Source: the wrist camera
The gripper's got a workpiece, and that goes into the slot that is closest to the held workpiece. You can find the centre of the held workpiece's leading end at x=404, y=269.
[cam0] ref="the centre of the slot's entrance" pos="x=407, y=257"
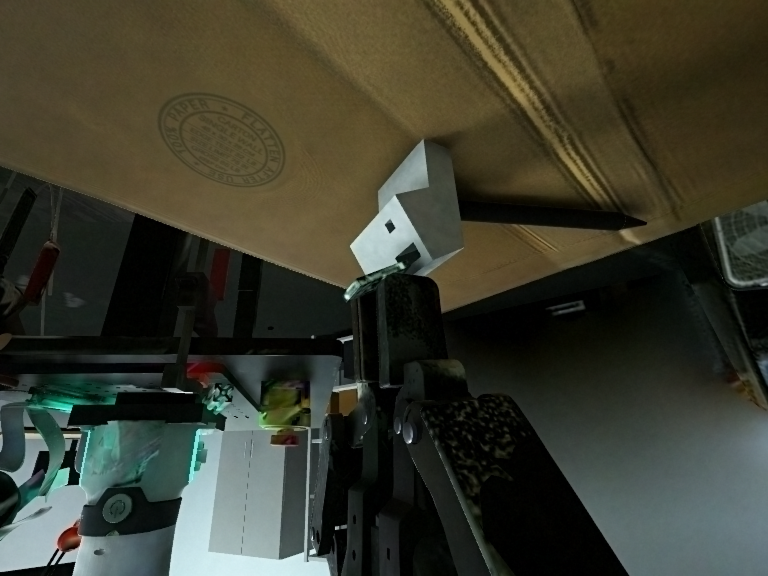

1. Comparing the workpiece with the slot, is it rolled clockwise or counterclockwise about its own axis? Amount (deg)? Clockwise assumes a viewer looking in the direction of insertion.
11 degrees counterclockwise

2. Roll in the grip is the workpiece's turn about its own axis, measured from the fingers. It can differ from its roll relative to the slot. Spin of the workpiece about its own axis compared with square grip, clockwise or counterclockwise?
counterclockwise

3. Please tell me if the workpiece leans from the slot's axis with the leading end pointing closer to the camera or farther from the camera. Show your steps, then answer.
If it were straight, the workpiece would be seen about 48° from end-on
It's seen about 54° from end-on
Its tail end leans 54 - 48 = 6° farther from the camera, so its leading end points closer to the camera
Final answer: closer

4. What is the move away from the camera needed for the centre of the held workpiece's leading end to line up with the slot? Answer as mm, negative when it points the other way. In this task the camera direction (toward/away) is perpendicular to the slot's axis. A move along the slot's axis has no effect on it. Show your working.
Leading end at x=404, y=269, slot at x=407, y=257
Gap along the axis ≈ 4.1 mm
Pushed straight in, it lands at x=411, y=266
Its miss has a component of 0.5 px closer to the camera
Scale that way ≈ 1.81 px/mm
Offset = 0.5 / 1.81 = 0.3 mm
Final answer: +0.3

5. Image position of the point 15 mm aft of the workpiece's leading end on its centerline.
x=372, y=282

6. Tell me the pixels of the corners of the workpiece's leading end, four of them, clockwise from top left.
x=407, y=259, x=411, y=265, x=402, y=280, x=397, y=273

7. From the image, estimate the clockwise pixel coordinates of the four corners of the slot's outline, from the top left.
x=394, y=258, x=413, y=242, x=421, y=256, x=402, y=271

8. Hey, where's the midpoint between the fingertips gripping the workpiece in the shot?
x=394, y=278

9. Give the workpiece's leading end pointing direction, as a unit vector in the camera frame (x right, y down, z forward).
[0.78, -0.33, 0.53]

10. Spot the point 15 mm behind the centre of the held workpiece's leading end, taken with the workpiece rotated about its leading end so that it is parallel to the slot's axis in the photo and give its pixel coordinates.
x=374, y=281
